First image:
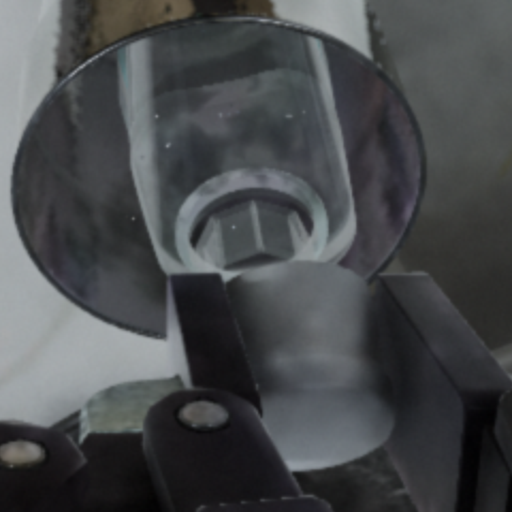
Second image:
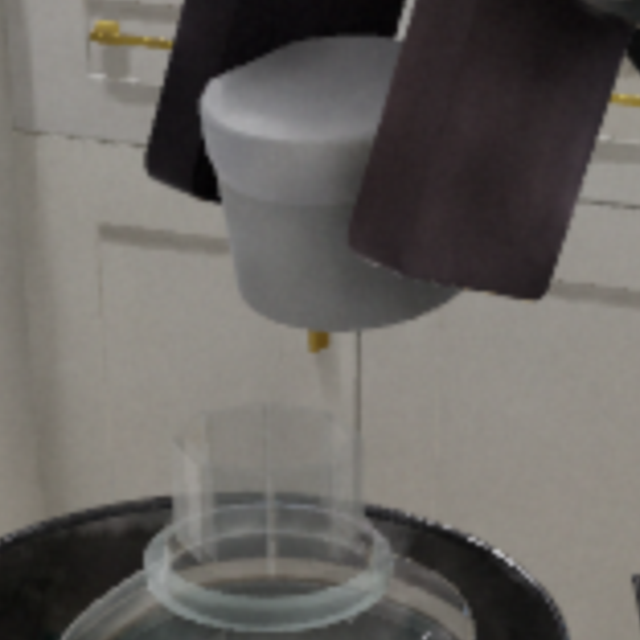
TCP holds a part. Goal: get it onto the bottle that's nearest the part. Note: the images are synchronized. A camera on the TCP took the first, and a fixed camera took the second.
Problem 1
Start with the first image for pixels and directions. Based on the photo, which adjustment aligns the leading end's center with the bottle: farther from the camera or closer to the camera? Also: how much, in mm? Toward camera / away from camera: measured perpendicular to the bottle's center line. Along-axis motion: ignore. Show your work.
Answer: The first image: leading end at [287, 307], bottle at [260, 290]
The second image: leading end at [358, 270], bottle at [268, 436]
Let g be the gap along the axis, d the offset away from the first image's camera, and s the offset to the right in the first image
s ≈ 3.3 mm
In the first image it looks 2.8 mm out along the axis: 0.69 g + 0.73 d - 0.01 s = 2.8
In the second image it looks 16.0 mm out along the axis: 0.92 g - 0.32 d - 0.24 s = 16.0
Solving: g = 14.8 mm, d = -10.1 mm
So: Farther, 10.1 mm
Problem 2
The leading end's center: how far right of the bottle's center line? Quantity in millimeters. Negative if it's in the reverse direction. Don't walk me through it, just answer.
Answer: 3.3
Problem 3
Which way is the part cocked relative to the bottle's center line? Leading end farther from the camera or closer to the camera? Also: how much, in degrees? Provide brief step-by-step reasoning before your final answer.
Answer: Leading end at [287, 307]
10 mm back along its center line: [297, 371]
If it were straight, that would be at [296, 360]
The difference has a component of 12.6 px farther from the camera
At about 5.28 px/mm, that's 12.6 / 5.28 = 2.4 mm
Its tail end leans asin(2.4 / 10) = 14° that way, so its leading end points closer to the camera
So: Closer, 14°
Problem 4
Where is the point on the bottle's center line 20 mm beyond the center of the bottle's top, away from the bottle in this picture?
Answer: [276, 389]
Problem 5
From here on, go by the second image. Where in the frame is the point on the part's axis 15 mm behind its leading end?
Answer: [334, 125]
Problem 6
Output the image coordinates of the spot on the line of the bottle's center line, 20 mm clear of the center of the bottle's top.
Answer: [265, 235]
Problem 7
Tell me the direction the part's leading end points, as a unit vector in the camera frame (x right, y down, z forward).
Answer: [0.02, 0.76, 0.65]
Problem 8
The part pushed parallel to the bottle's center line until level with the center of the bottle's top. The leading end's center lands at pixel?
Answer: [356, 413]
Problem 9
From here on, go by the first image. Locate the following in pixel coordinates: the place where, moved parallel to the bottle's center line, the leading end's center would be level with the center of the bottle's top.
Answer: [274, 237]
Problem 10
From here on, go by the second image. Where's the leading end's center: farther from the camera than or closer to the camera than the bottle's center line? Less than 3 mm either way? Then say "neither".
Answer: Farther
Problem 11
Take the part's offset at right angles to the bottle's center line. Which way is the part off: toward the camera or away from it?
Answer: Away from the camera, 6.4 mm.
